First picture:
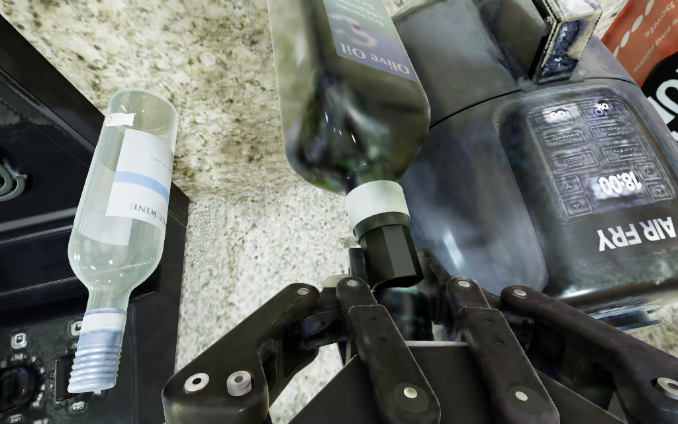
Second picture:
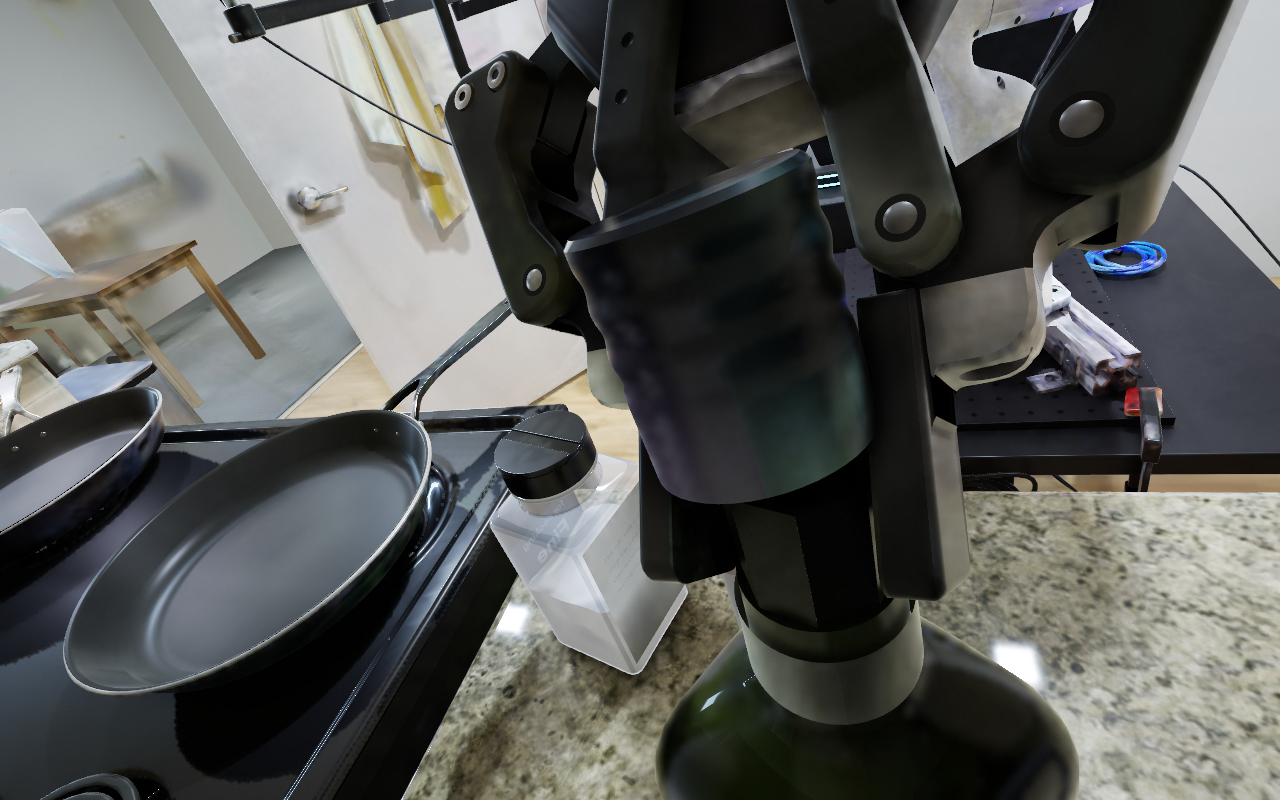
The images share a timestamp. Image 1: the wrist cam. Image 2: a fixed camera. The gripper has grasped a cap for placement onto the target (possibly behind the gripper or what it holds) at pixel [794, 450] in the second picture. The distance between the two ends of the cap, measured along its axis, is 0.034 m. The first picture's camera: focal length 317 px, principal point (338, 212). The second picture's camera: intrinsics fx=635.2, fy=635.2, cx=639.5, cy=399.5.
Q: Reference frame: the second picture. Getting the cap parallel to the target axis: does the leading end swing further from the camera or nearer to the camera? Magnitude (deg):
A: Further, 13 degrees
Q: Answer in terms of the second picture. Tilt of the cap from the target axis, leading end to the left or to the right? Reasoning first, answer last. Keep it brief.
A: Leading end at (762, 437)
30 mm back along its center line: (691, 227)
If it were straight, that would be at (716, 234)
The difference has a component of 25.6 px to the left
At about 8.66 px/mm, that's 25.6 / 8.66 = 3.0 mm
Its back end leans asin(3.0 / 30) = 6° that way, so its leading end points to the right
=> Right
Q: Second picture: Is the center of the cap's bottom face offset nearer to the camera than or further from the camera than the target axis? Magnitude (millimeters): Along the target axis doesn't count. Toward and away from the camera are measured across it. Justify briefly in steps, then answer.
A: The second picture: leading end at (762, 437), target at (794, 450)
The first picture: leading end at (394, 302), target at (396, 284)
Let g be the gap along the axis, d the offset away from the second picture's camera, and s the offset to the right in the second picture
s ≈ -4.0 mm
In the second picture it looks 2.5 mm out along the axis: 0.75 g + 0.66 d + 0.02 s = 2.5
In the first picture it looks 7.7 mm out along the axis: 0.97 g - 0.26 d - 0.04 s = 7.7
Solving: g = 6.8 mm, d = -3.8 mm
=> Nearer, 3.8 mm
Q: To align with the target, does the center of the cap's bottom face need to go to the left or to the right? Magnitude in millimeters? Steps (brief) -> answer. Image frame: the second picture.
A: Leading end at (762, 437), target at (794, 450)
Gap along the axis ≈ 6.8 mm
Pushed straight on, it lands at (770, 472)
Its miss has a component of 28.0 px to the left
Scale that way ≈ 7.02 px/mm
Offset = 28.0 / 7.02 = 4.0 mm
=> Right, 4.0 mm
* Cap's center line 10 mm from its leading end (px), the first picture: (396, 323)
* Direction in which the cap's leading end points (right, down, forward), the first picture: [0.01, -0.76, 0.65]
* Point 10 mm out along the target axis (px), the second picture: (784, 397)
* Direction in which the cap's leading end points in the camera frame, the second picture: [0.35, 0.87, 0.33]
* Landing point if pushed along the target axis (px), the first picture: (390, 288)
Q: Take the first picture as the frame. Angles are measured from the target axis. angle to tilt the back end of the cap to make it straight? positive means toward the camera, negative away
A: -12°
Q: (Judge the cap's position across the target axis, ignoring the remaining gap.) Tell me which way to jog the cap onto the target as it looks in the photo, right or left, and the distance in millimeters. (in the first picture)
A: Right, 3.4 millimeters
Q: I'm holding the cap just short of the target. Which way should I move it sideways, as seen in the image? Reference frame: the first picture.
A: Right.
